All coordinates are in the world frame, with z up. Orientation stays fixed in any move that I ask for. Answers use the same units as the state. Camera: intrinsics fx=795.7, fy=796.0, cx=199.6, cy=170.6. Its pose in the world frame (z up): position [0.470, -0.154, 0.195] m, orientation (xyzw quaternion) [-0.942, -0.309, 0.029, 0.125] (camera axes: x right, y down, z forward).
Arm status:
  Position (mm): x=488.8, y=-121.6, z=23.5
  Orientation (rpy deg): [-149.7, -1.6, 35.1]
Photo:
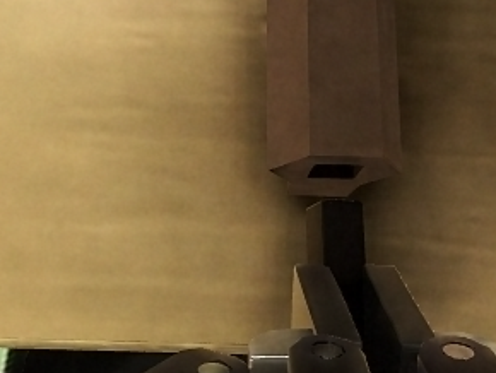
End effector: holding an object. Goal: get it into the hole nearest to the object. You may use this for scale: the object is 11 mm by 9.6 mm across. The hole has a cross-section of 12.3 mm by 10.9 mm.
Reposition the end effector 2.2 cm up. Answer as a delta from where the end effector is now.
x=0.0, y=0.0, z=22.0
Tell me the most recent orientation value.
[-149.7, -1.6, 35.1]
